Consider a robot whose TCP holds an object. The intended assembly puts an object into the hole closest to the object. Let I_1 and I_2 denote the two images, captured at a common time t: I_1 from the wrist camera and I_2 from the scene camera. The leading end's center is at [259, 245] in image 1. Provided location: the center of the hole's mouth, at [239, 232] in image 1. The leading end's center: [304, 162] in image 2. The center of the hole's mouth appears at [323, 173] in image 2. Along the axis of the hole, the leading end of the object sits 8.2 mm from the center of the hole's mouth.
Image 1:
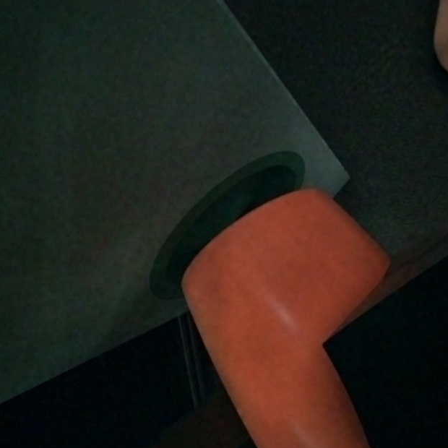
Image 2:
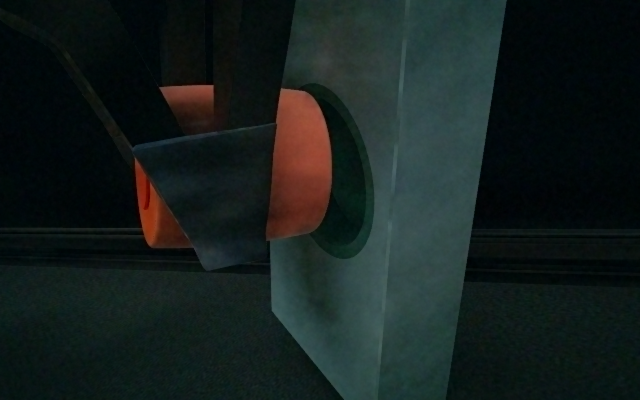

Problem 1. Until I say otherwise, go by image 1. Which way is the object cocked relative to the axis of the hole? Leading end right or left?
right

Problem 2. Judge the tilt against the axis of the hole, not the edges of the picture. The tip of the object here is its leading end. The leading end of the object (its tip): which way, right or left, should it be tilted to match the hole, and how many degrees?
Left, 10.1°

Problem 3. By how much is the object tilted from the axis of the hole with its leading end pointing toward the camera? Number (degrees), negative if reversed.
-2.9

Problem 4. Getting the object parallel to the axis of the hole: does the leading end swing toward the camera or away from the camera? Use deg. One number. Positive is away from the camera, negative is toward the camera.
-2.9

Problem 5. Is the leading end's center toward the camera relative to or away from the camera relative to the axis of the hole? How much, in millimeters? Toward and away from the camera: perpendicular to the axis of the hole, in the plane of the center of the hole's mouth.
toward, 8 mm

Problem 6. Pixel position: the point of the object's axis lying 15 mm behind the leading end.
[299, 303]

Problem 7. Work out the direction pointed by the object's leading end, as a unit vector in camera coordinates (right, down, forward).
[-0.56, -0.77, 0.31]

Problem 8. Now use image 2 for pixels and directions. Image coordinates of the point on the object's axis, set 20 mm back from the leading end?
[227, 165]

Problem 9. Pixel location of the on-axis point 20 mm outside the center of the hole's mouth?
[256, 188]

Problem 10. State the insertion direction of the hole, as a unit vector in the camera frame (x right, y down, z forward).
[0.86, -0.22, 0.45]

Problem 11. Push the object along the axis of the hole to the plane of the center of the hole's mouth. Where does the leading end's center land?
[331, 156]

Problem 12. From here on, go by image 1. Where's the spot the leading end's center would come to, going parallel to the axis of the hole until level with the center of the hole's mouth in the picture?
[235, 220]

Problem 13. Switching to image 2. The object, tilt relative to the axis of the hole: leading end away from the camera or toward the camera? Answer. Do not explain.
toward

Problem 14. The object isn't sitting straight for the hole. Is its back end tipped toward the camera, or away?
Away

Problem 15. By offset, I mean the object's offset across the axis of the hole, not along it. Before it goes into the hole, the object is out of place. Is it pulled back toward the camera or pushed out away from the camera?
Pulled back

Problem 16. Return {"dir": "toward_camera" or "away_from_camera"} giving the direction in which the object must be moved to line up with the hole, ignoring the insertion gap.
{"dir": "away_from_camera"}
